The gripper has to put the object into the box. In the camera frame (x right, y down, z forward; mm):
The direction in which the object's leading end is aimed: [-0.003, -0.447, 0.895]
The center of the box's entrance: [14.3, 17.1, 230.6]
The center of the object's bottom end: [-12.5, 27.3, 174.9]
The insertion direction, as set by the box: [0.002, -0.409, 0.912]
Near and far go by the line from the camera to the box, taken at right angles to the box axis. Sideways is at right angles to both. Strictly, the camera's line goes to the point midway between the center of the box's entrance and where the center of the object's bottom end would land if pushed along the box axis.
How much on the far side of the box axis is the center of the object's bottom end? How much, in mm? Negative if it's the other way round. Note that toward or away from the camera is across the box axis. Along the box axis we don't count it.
-13.6
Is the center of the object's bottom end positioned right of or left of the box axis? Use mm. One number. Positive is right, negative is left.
-26.6
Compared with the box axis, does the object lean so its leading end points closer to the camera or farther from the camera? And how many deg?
2° closer
